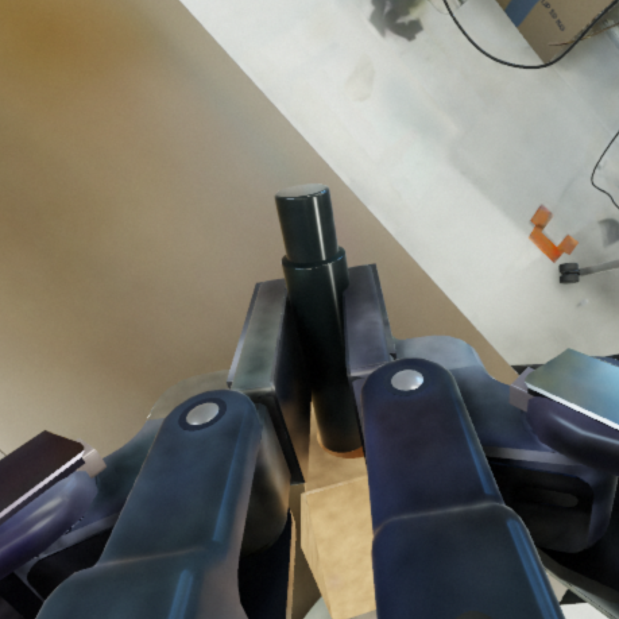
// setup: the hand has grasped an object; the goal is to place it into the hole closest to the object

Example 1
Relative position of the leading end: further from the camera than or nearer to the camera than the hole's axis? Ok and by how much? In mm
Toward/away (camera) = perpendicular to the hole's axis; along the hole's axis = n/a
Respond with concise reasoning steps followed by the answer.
Leading end at (345, 434), hole at (354, 430)
Gap along the axis ≈ 0.9 mm
Pushed straight in, it lands at (346, 437)
Its miss has a component of 5.6 px nearer to the camera
Scale that way ≈ 2.93 px/mm
Offset = 5.6 / 2.93 = 1.9 mm
Answer: Nearer, 1.9 mm
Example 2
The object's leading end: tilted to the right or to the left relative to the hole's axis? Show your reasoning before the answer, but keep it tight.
Leading end at (345, 434)
50 mm back along its center line: (307, 225)
If it were straight, that would be at (315, 223)
The difference has a component of 8.1 px to the left
At about 5.62 px/mm, that's 8.1 / 5.62 = 1.4 mm
Its tail end leans asin(1.4 / 50) = 2° that way, so its leading end points to the right
Answer: Right
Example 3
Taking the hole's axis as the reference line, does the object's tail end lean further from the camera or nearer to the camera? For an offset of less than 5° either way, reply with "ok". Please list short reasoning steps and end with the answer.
Leading end at (345, 434)
50 mm back along its center line: (307, 225)
If it were straight, that would be at (315, 223)
The difference has a component of 1.0 px nearer to the camera
At about 1.57 px/mm, that's 1.0 / 1.57 = 0.6 mm
Its tail end leans asin(0.6 / 50) = 1° that way, so its leading end points further from the camera
Answer: ok
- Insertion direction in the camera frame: [0.08, 0.87, 0.48]
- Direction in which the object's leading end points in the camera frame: [0.11, 0.86, 0.49]
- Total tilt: 2°
